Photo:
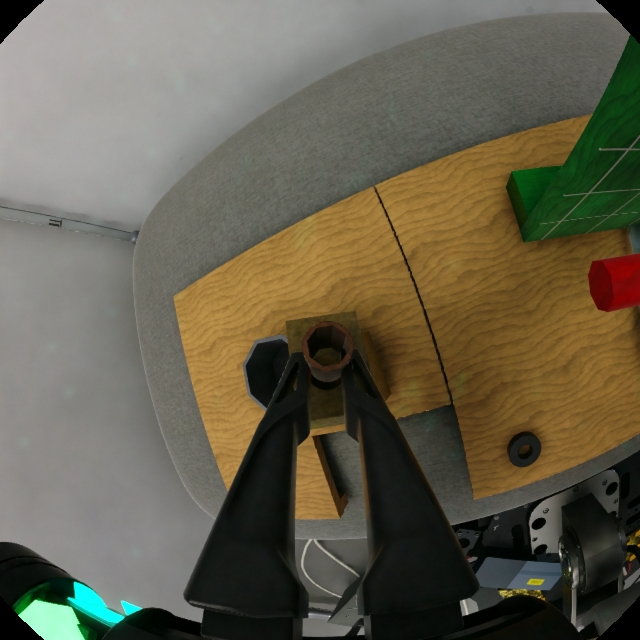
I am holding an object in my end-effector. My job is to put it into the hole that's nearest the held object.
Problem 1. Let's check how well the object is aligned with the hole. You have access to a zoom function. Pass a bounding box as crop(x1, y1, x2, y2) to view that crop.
crop(270, 290, 410, 430)
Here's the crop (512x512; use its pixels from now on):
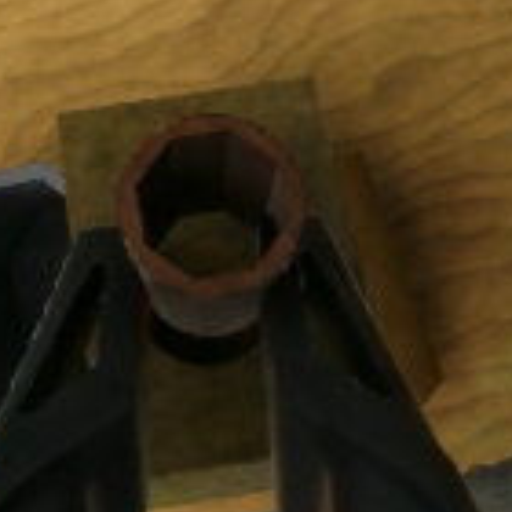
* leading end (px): (210, 266)
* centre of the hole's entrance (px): (205, 300)
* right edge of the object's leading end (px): (281, 267)
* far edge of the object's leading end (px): (211, 197)
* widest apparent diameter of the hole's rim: 136 px
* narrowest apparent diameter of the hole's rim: 127 px
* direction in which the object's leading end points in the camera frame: [0.02, 0.31, 0.95]
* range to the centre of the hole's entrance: 12.9 cm
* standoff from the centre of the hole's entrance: 16 mm
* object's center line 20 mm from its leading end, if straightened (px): (212, 184)
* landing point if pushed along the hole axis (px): (209, 315)
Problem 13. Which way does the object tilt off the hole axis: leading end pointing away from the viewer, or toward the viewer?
away
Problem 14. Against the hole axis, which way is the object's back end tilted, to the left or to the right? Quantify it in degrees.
0°
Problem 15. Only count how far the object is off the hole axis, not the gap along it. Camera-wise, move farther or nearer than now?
Farther
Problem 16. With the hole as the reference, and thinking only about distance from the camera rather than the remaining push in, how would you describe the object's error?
Closer to the camera than the target
